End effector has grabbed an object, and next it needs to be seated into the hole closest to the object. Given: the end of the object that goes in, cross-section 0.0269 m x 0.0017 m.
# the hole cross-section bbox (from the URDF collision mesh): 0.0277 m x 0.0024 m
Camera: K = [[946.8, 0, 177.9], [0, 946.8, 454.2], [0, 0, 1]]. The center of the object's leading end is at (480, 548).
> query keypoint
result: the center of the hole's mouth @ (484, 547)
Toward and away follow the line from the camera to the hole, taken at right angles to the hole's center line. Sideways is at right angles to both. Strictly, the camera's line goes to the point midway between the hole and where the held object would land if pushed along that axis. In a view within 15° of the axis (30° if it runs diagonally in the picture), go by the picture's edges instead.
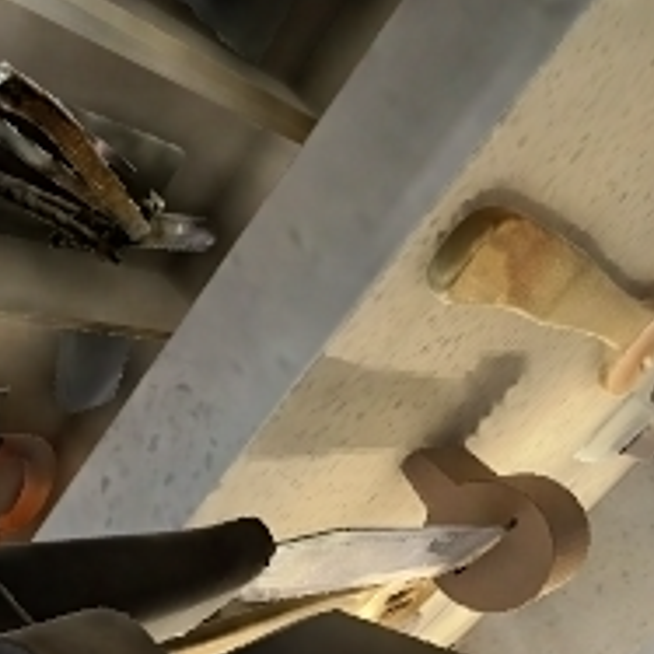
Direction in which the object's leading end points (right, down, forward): [0.60, 0.01, 0.80]

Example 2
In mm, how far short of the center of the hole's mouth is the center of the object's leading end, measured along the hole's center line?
Can't tell exactly from this far: about 0 to 19 mm. A closer look would settle it.
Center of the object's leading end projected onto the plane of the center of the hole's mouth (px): (484, 547)

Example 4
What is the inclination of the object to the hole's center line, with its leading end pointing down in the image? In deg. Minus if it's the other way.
3

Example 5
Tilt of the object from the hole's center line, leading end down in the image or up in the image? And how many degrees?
Down, 3 degrees

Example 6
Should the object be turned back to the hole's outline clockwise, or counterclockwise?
counterclockwise

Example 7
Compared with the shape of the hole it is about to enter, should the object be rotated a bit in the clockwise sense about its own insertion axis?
No
